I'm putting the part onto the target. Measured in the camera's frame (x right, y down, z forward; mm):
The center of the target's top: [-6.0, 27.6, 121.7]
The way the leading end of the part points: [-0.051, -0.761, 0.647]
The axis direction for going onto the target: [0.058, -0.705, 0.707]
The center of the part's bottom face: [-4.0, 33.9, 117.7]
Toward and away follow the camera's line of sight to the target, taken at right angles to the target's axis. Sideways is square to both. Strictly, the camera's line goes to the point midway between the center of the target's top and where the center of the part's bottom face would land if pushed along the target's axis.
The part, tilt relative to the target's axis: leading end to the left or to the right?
left
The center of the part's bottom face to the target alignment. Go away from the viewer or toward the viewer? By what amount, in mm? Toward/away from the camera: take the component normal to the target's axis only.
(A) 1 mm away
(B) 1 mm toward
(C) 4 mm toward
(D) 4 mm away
B
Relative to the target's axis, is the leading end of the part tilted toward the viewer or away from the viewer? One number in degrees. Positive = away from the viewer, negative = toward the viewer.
-4
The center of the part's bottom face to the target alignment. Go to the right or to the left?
left
